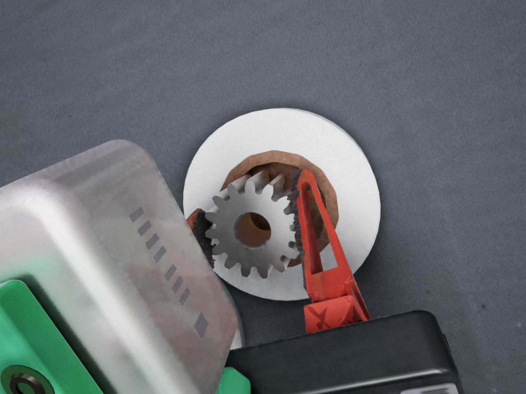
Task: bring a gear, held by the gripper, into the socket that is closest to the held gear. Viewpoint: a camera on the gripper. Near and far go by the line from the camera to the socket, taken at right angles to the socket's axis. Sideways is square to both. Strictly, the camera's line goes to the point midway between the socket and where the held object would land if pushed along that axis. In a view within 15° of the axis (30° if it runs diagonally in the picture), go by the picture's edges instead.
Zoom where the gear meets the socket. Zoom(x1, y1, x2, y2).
zoom(160, 130, 360, 330)
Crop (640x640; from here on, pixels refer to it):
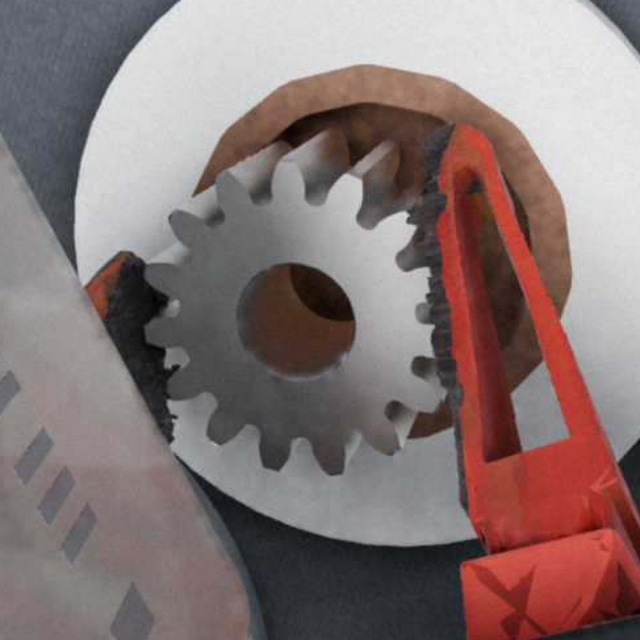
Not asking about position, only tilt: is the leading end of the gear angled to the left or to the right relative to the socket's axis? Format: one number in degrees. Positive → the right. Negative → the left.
3
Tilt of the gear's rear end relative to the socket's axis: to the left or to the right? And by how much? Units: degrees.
3° left
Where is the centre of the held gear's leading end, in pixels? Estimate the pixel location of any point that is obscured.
(339, 271)
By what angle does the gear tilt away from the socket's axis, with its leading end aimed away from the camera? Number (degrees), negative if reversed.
1
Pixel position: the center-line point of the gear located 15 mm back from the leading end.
(314, 300)
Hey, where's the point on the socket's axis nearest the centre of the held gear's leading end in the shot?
(365, 272)
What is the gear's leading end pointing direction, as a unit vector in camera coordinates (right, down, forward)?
[0.23, -0.22, 0.95]
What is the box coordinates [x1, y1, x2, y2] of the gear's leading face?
[204, 128, 482, 405]
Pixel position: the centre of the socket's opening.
(373, 259)
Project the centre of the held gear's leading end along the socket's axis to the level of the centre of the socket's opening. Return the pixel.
(348, 258)
